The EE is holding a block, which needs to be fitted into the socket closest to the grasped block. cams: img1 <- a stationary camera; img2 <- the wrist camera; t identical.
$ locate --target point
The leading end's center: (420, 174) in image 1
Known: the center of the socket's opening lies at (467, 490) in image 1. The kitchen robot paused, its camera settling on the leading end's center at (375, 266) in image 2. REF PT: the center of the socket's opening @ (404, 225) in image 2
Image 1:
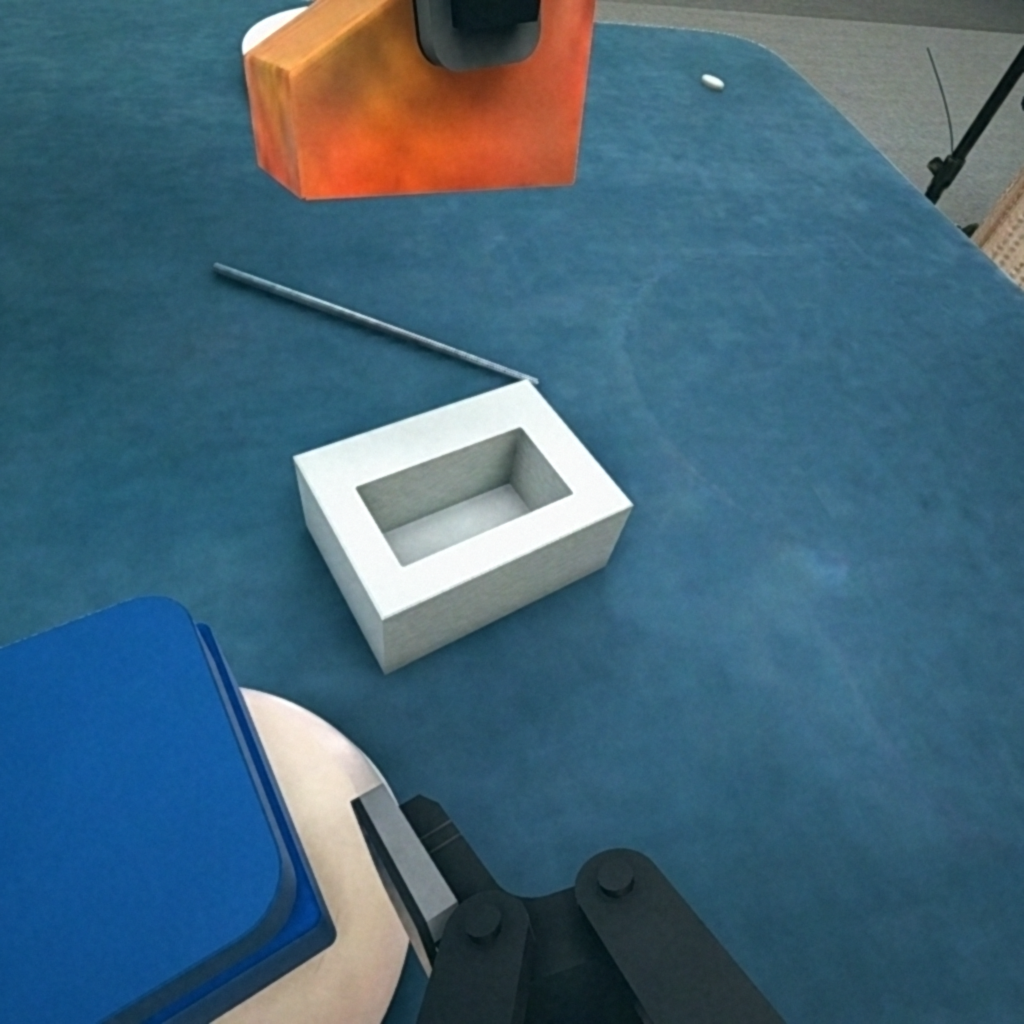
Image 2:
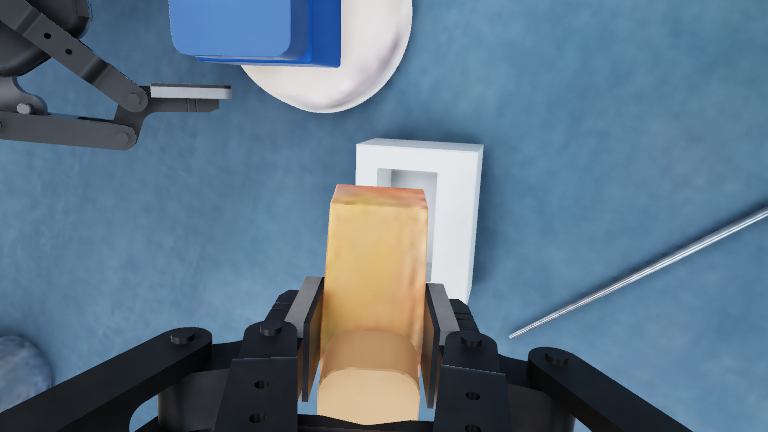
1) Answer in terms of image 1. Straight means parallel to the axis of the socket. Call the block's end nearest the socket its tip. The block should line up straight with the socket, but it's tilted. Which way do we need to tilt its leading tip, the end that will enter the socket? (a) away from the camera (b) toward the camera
a

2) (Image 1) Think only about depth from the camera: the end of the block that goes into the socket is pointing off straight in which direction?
Toward the camera

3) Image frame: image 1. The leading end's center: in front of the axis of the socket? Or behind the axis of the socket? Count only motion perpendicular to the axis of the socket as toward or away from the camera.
Behind

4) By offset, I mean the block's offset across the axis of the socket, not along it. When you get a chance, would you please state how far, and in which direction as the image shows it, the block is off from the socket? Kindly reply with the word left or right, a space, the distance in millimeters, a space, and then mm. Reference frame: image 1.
left 18.7 mm

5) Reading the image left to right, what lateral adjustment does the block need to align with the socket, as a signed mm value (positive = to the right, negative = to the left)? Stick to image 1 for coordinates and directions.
+18.7 mm

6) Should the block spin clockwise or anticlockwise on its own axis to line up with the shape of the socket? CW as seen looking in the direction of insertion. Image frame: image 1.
Anticlockwise

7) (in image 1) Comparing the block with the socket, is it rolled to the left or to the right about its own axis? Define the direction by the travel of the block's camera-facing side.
Left

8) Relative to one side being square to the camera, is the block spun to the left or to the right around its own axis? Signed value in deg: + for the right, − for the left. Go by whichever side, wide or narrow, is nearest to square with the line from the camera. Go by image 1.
25

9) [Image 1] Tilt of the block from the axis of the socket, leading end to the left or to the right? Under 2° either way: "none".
Right

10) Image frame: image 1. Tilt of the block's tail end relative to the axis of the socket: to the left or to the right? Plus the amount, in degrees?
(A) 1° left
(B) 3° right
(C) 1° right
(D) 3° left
D
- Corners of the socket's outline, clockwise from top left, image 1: (354, 487), (521, 426), (574, 493), (401, 567)
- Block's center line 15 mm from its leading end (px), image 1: (419, 94)
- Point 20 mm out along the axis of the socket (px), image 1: (471, 452)
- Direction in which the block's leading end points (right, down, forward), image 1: [-0.07, 0.79, 0.61]
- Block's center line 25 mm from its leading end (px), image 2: (373, 301)
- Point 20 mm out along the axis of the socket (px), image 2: (396, 235)
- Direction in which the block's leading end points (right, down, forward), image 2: [0.01, -0.35, 0.94]
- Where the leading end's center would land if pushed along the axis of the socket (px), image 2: (427, 204)
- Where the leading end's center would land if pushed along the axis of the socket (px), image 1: (413, 478)

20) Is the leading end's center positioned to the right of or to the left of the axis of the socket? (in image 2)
Right

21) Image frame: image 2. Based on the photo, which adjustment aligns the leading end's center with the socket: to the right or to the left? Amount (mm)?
13.3 mm left
